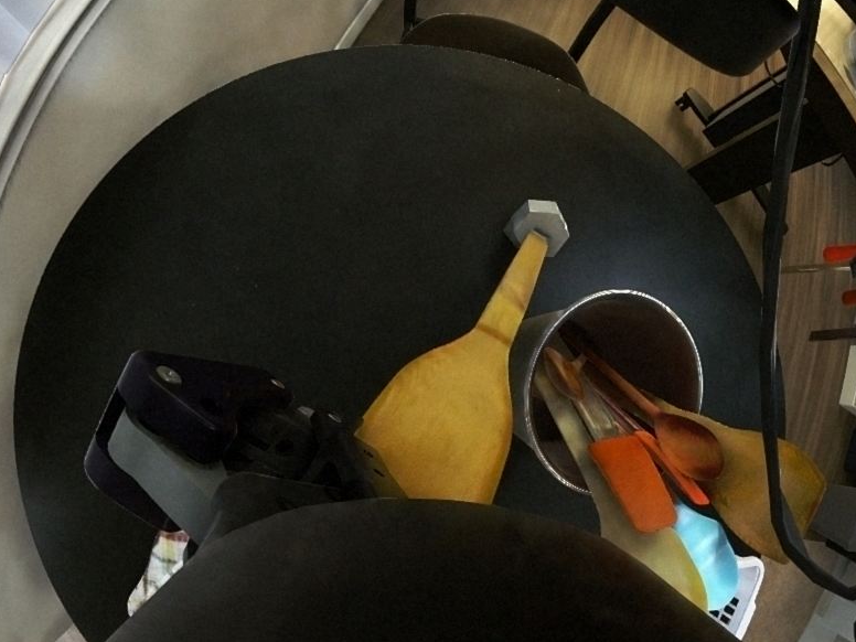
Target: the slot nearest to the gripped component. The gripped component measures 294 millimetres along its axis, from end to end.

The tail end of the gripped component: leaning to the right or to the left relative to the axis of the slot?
Left
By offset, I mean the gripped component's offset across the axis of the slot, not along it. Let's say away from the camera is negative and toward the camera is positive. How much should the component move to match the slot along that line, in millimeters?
+2.4 mm
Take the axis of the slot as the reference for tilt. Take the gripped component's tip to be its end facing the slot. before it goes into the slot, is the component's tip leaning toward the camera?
no
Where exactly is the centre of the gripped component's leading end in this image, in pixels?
(538, 239)
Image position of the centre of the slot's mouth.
(541, 234)
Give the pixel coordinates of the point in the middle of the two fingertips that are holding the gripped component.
(412, 478)
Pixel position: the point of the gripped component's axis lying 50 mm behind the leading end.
(528, 259)
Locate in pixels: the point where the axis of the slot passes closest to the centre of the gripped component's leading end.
(542, 236)
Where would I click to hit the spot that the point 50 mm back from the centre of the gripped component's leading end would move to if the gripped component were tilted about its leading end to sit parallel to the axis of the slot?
(542, 265)
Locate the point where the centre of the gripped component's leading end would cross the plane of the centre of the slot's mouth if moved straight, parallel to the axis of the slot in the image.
(538, 237)
